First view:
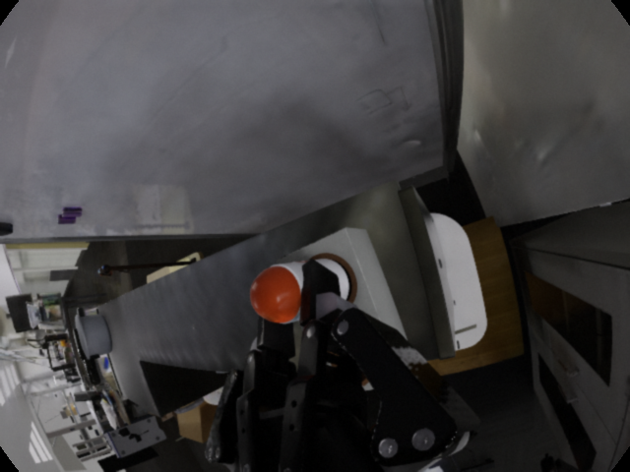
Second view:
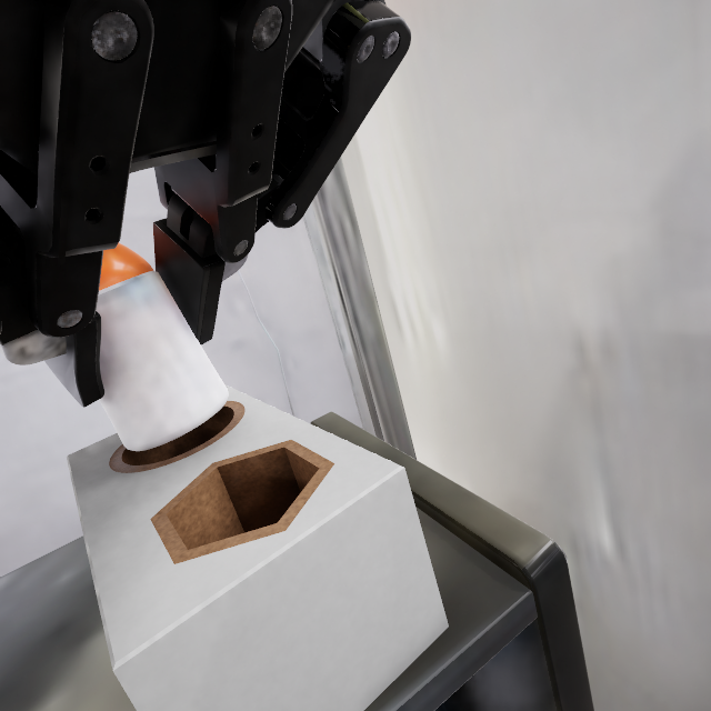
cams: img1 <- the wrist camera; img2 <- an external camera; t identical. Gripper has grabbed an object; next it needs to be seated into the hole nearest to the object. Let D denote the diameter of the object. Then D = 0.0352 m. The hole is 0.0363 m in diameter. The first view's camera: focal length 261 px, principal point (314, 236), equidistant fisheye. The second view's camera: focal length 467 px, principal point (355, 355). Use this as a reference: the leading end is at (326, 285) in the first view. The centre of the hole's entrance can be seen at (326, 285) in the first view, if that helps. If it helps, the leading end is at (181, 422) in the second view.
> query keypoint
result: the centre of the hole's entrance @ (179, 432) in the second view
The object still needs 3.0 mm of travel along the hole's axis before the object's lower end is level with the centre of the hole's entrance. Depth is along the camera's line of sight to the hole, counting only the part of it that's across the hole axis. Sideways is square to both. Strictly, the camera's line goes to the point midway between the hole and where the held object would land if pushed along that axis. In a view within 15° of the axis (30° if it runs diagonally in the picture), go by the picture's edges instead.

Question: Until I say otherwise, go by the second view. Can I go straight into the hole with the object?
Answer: No. Swing the object's tail end 6° right and 4° to the near side, pivoting on its leading end. Shift the object 1.7 mm left. Then slide it straight in.
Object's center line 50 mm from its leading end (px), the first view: (273, 295)
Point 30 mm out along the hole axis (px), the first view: (303, 293)
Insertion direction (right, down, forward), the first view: [0.47, 0.00, 0.88]
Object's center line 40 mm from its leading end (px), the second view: (116, 310)
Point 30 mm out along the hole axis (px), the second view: (142, 347)
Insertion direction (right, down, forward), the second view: [0.27, 0.91, 0.30]
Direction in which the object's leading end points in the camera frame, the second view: [0.38, 0.88, 0.28]
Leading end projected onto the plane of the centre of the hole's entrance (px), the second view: (184, 430)
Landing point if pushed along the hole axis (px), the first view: (328, 284)
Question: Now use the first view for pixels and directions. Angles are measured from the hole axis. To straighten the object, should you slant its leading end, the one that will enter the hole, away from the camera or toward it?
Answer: away
